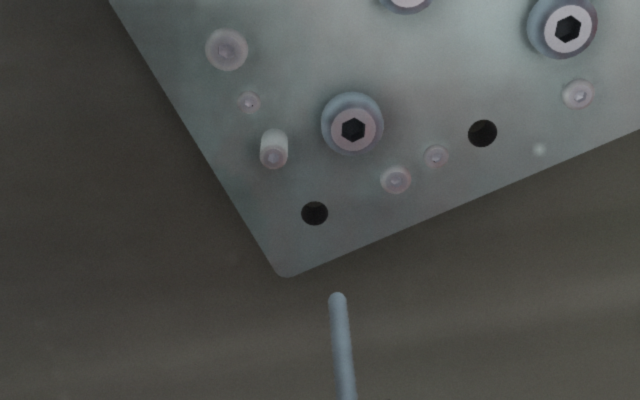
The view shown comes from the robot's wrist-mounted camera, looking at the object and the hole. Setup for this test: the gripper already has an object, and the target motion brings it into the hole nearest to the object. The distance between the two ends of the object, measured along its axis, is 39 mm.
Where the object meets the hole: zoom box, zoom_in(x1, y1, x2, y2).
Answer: zoom_in(140, 120, 420, 400)
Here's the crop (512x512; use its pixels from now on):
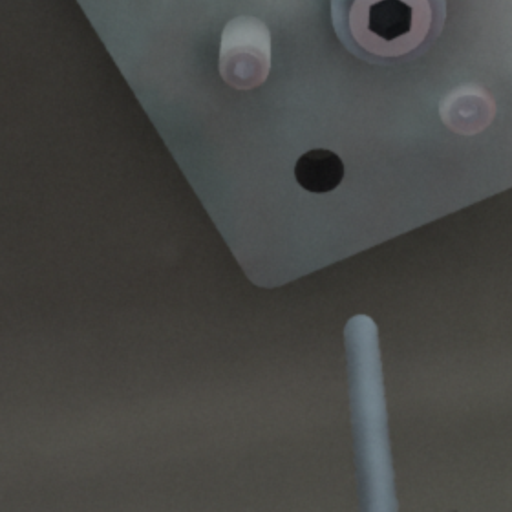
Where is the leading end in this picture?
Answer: [360, 326]
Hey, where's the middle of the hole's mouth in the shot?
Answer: [319, 171]
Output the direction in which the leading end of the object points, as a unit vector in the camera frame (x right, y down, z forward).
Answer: [-0.04, -0.46, 0.89]
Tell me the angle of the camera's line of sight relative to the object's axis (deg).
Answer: 35°
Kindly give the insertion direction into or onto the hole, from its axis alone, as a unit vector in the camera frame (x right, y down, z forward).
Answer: [-0.03, -0.44, 0.90]
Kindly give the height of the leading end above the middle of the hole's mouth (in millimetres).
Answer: 30.3 mm
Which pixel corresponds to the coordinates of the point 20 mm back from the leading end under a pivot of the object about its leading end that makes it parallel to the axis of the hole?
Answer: [372, 458]
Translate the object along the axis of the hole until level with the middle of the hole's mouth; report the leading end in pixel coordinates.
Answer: [346, 185]
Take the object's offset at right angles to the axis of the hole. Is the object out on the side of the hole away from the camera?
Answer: Yes
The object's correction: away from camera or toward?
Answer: Toward the camera.
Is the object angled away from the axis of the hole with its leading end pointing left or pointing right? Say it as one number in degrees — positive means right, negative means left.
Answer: 0
